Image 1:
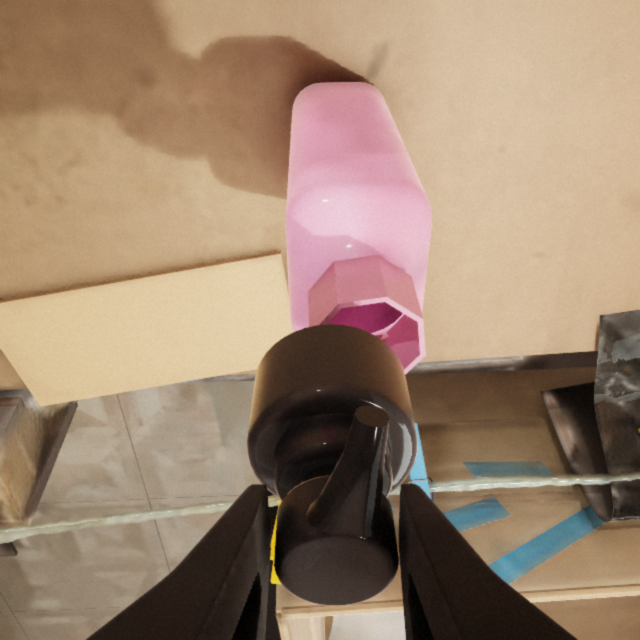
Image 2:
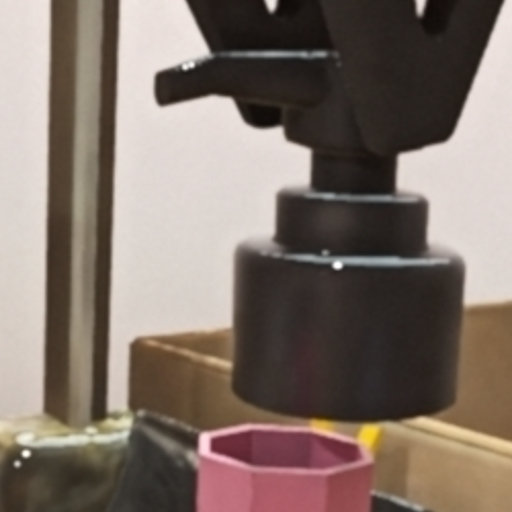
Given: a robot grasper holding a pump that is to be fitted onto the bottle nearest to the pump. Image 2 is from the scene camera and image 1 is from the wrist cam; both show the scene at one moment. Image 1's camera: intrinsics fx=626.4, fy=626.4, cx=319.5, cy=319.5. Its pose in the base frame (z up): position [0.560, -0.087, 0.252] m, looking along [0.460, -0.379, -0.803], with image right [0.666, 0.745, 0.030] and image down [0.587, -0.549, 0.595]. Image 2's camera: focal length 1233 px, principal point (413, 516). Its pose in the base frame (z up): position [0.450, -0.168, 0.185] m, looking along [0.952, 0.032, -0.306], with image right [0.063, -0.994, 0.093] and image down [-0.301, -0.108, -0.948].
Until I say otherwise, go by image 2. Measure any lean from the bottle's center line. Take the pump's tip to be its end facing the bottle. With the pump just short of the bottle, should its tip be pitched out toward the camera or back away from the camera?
Out toward the camera
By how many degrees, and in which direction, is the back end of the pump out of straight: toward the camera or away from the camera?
3°, toward the camera
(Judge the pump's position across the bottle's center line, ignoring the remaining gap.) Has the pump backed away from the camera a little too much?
No
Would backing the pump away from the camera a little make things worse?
No
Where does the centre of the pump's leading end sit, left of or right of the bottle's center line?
Right
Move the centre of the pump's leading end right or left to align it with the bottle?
Left
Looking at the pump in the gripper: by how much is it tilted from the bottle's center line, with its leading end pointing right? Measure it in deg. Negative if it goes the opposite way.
2
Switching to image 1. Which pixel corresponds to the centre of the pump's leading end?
(330, 387)
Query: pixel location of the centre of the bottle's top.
(368, 345)
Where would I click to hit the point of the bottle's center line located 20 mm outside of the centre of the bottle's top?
(376, 402)
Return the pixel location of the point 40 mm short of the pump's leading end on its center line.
(335, 527)
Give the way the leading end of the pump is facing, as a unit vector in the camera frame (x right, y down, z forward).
[-0.01, -0.54, 0.84]
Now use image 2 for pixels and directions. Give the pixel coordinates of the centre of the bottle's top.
(286, 447)
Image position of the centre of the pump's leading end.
(344, 389)
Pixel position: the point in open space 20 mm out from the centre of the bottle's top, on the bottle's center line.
(293, 325)
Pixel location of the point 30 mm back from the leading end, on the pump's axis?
(352, 192)
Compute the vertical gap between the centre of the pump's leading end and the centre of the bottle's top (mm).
12 mm
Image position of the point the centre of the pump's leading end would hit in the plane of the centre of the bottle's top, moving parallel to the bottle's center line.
(339, 461)
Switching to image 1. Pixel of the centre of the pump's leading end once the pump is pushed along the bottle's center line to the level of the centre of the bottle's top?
(328, 355)
